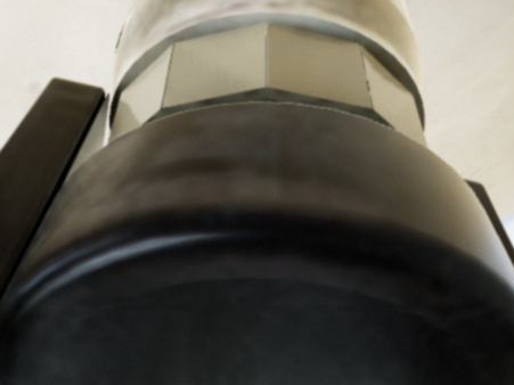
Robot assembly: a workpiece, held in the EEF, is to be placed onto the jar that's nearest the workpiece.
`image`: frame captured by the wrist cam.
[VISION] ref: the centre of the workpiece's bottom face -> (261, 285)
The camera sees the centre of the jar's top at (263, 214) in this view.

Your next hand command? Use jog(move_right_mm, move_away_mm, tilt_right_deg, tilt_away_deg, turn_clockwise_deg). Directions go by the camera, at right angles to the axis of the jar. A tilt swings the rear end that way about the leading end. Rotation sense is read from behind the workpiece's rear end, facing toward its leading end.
jog(0.1, 2.1, 0, 13, 0)
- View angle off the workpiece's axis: 50°
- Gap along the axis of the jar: 11.2 mm
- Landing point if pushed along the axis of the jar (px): (262, 205)
